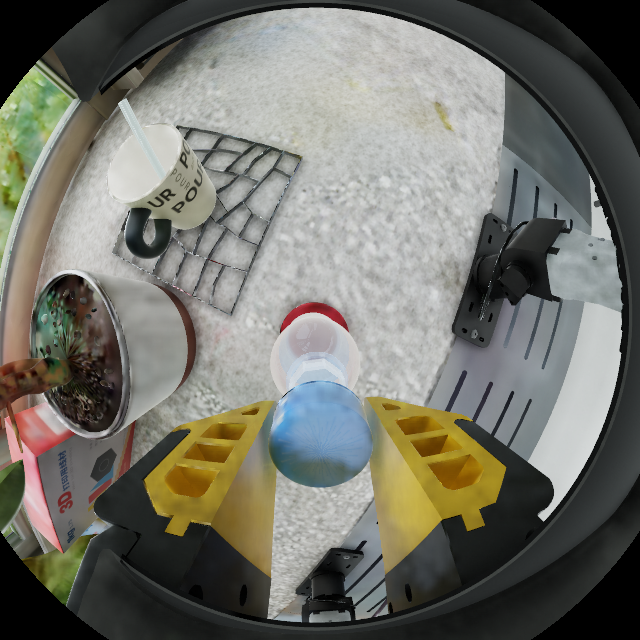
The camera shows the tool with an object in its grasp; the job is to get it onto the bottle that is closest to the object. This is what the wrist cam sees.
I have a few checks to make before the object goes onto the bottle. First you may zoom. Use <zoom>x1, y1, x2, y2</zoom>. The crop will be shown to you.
<zoom>230, 310, 410, 490</zoom>
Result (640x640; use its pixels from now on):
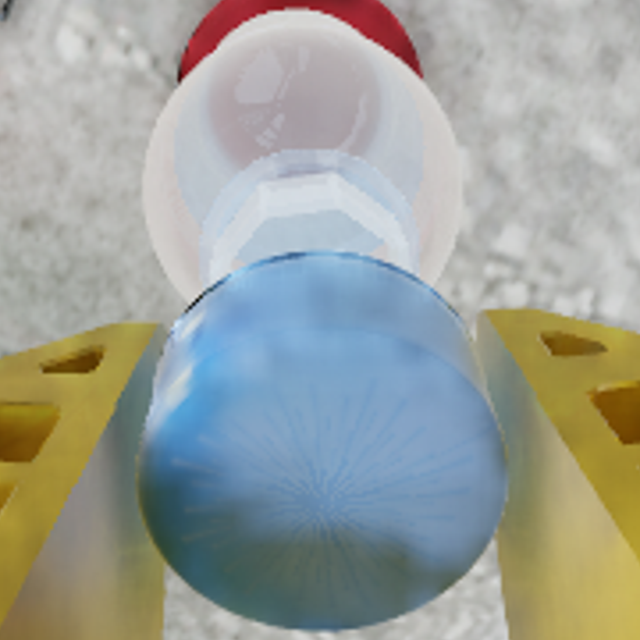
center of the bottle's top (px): (313, 299)
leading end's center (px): (319, 398)
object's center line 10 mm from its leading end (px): (321, 448)
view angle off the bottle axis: 19 degrees
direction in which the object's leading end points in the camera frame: [-0.02, -0.10, 0.99]
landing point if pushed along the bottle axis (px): (312, 312)

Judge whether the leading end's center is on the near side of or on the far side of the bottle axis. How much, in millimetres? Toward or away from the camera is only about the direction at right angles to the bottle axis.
far side, 1.8 mm

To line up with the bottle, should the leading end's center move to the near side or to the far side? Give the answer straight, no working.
near side

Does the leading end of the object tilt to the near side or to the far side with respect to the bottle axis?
near side
